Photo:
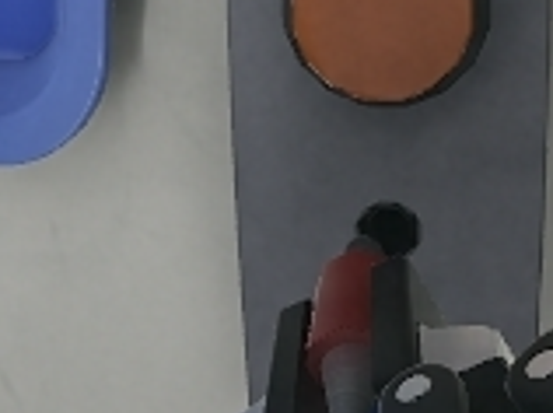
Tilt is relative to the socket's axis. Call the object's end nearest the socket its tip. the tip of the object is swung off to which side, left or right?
left
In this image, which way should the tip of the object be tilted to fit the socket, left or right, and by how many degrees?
Right, 3.5 degrees
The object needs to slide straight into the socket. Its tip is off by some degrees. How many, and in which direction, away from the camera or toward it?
3.0 degrees, toward the camera.
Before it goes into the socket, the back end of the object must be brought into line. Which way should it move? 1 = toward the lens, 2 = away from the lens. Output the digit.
1
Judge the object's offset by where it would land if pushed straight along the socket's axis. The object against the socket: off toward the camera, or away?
toward the camera
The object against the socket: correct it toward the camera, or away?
away
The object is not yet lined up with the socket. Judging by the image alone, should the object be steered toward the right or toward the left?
Toward the right
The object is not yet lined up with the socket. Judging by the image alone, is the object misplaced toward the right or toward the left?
Toward the left
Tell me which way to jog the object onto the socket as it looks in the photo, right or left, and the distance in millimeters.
Right, 5 millimeters
